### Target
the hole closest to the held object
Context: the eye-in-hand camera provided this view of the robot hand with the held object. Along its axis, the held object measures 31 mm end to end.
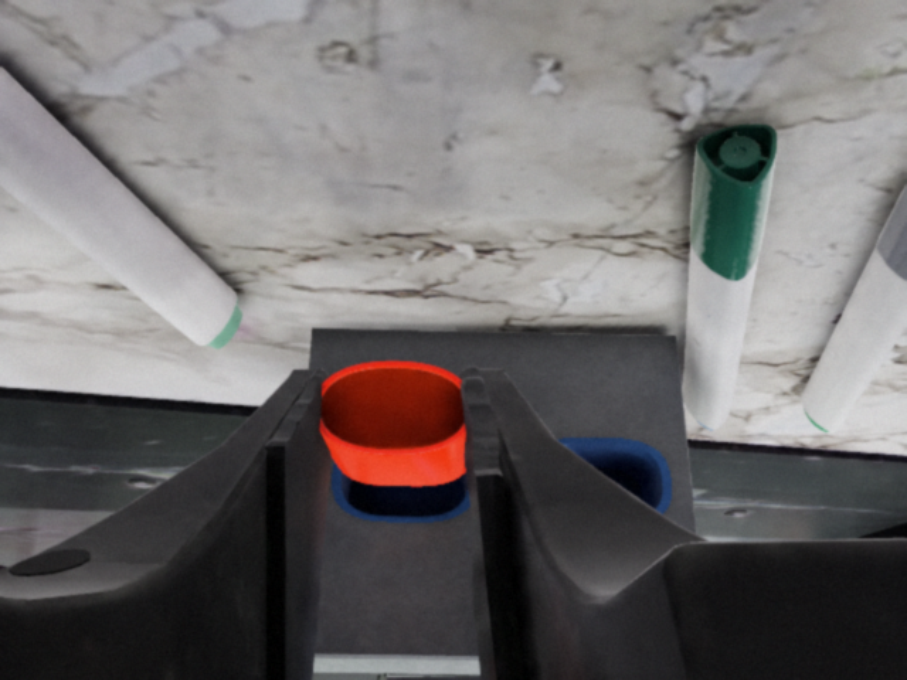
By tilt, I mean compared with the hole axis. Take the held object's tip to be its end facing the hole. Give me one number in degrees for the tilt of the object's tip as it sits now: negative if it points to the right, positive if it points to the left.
-2°

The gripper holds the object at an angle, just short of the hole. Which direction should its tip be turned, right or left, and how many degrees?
Left, 2 degrees

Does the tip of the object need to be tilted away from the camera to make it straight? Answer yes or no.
no

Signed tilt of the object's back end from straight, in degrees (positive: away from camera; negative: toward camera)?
-7°

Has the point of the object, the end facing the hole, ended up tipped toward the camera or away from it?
Away from it
